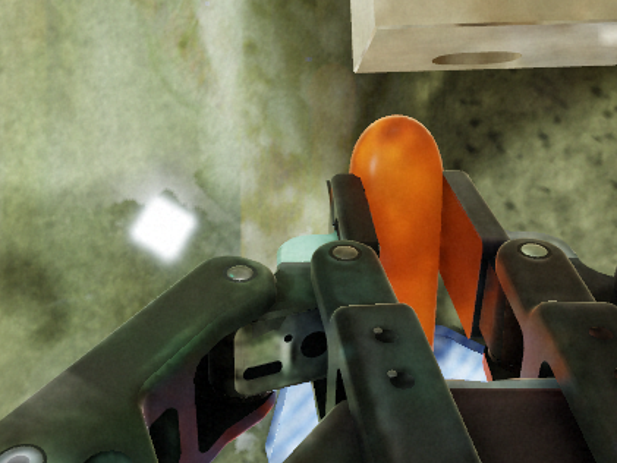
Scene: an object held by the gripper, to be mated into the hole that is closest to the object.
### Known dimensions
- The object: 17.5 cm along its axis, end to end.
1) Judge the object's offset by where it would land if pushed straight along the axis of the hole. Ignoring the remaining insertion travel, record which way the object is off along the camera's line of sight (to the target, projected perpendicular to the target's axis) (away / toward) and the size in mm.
Toward, 18.5 mm

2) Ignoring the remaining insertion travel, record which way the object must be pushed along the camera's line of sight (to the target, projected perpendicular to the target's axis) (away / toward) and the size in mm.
Away, 18.5 mm

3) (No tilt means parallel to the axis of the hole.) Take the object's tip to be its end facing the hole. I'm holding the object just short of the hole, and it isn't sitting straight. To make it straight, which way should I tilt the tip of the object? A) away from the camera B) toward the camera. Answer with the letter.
A

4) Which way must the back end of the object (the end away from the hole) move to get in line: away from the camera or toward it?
Toward it

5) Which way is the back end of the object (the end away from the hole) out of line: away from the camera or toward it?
Away from the camera

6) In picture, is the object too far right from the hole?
No
